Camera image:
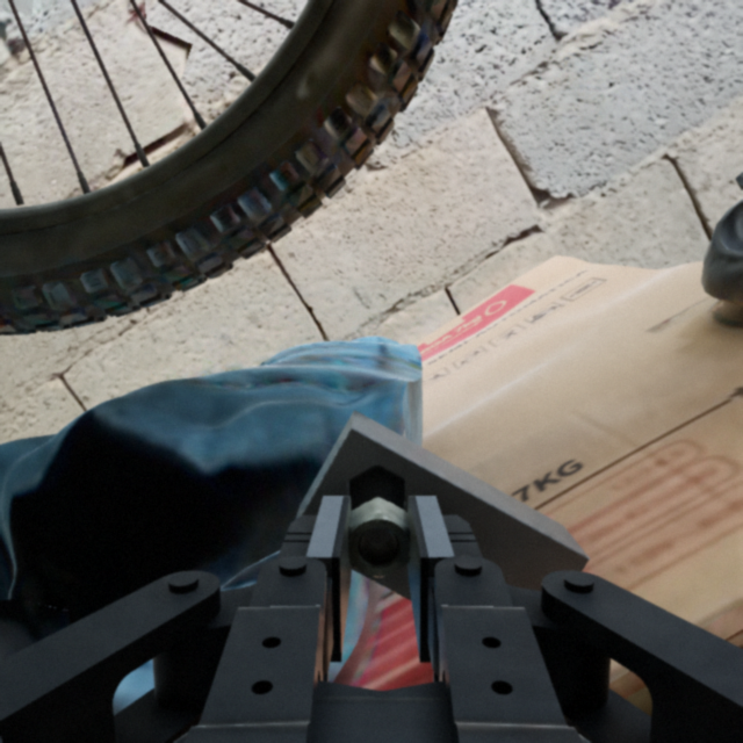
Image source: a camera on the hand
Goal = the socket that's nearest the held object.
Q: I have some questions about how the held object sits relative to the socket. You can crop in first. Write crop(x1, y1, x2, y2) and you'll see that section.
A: crop(290, 430, 450, 590)
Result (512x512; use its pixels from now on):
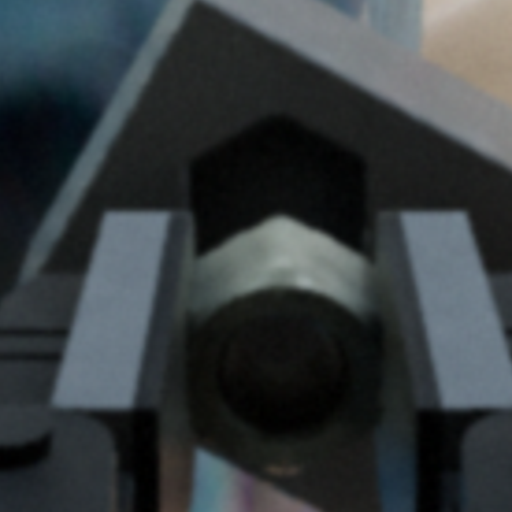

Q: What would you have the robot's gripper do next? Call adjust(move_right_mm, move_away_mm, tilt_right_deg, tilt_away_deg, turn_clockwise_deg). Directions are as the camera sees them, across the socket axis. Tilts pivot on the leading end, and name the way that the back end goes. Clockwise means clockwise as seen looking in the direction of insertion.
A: adjust(-0.2, 1.9, 0, -4, 0)
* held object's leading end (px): (281, 311)
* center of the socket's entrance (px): (277, 214)
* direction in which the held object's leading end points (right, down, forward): [0.00, -0.20, 0.98]
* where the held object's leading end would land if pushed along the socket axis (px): (278, 194)
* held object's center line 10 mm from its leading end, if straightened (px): (282, 362)
